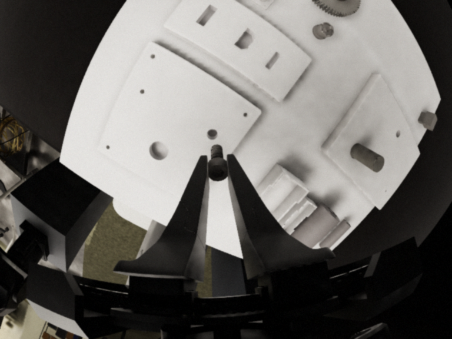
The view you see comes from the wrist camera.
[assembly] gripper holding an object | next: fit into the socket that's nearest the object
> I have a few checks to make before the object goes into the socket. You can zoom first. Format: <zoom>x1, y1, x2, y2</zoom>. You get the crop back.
<zoom>160, 100, 260, 200</zoom>
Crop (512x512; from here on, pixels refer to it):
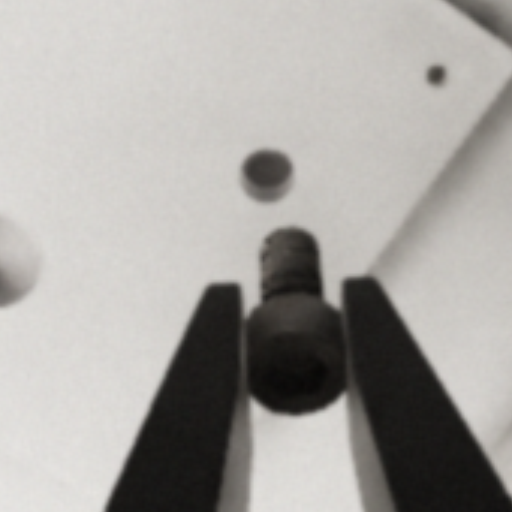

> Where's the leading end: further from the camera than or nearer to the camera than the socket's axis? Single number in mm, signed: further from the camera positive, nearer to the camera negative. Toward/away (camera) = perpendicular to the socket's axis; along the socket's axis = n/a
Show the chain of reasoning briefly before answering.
Leading end at (289, 250), socket at (267, 176)
Gap along the axis ≈ 26.7 mm
Pushed straight in, it lands at (285, 197)
Its miss has a component of 22.3 px further from the camera
Scale that way ≈ 5.89 px/mm
Offset = 22.3 / 5.89 = 3.8 mm
=> 3.8

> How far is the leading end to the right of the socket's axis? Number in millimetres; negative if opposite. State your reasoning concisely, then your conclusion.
Leading end at (289, 250), socket at (267, 176)
Gap along the axis ≈ 26.7 mm
Pushed straight in, it lands at (285, 197)
Its miss has a component of 17.3 px to the right
Scale that way ≈ 6.13 px/mm
Offset = 17.3 / 6.13 = 2.8 mm
=> 2.8

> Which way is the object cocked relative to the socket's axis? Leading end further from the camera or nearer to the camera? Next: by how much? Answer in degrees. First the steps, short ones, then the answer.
If it were straight, the object would be seen about 19° from end-on
It's seen about 31° from end-on
Its back end leans 31 - 19 = 12° further from the camera, so its leading end points nearer to the camera
=> 12 degrees nearer

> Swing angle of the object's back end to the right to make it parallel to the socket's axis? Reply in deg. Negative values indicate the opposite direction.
0
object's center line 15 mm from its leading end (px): (292, 310)
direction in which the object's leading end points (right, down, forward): [-0.07, -0.60, 0.80]
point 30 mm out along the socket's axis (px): (267, 232)
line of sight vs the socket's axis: 15 degrees
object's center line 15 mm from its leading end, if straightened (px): (292, 288)
